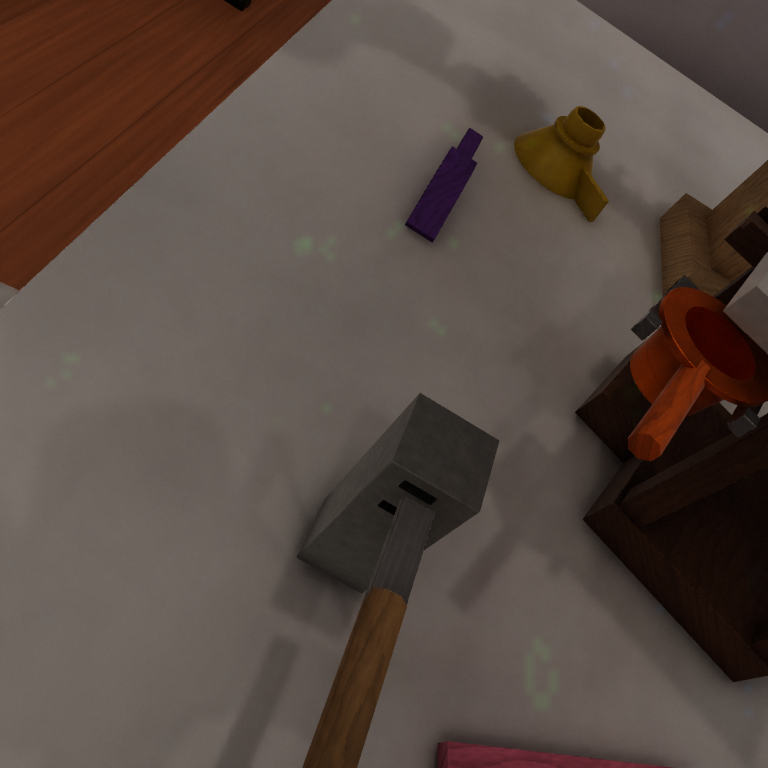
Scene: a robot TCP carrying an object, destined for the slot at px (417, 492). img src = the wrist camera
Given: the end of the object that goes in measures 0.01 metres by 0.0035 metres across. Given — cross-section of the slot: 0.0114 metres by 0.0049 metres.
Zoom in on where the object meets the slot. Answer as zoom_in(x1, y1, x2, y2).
zoom_in(300, 390, 490, 580)
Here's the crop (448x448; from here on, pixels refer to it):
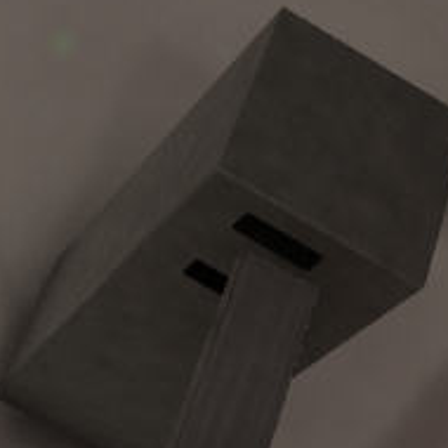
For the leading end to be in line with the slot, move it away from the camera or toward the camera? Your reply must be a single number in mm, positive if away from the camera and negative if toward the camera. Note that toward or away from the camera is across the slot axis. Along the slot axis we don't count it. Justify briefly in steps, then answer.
Leading end at (277, 273), slot at (277, 242)
Gap along the axis ≈ 7.9 mm
Pushed straight in, it lands at (296, 220)
Its miss has a component of 27.0 px toward the camera
Scale that way ≈ 4.51 px/mm
Offset = 27.0 / 4.51 = 6.0 mm
=> 6.0
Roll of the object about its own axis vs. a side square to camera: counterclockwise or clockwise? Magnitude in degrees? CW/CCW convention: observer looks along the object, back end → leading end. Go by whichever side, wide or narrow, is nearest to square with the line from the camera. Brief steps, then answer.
Across its leading end, its midline runs from (240, 253) to (314, 293)
Square to the camera, that would run from (237, 259) to (318, 287)
So it's rolled about 16° clockwise
=> Clockwise, 16°
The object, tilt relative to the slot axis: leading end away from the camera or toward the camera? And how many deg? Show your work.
Leading end at (277, 273)
20 mm back along its center line: (227, 423)
If it were straight, that would be at (224, 423)
The difference has a component of 0.3 px toward the camera
At about 4.14 px/mm, that's 0.3 / 4.14 = 0.1 mm
Its back end leans asin(0.1 / 20) = 0° that way
=> 0°
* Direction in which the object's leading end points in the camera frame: [0.31, -0.69, 0.65]
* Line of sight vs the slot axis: 57°
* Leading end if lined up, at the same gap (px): (258, 294)
